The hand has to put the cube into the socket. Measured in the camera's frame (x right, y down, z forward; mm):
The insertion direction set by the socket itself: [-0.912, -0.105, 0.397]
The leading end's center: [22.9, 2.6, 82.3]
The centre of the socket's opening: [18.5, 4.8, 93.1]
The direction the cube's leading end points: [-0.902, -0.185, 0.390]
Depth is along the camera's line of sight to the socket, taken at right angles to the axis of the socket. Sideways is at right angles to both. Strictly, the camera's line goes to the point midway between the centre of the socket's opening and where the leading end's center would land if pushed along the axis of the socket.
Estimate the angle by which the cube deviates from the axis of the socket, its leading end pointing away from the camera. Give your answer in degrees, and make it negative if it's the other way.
0
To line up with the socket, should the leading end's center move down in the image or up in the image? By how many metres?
0.003 m down
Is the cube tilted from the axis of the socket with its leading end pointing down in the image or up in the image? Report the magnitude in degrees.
5° up
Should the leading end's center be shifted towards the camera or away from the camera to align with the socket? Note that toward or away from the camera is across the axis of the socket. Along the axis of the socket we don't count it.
away
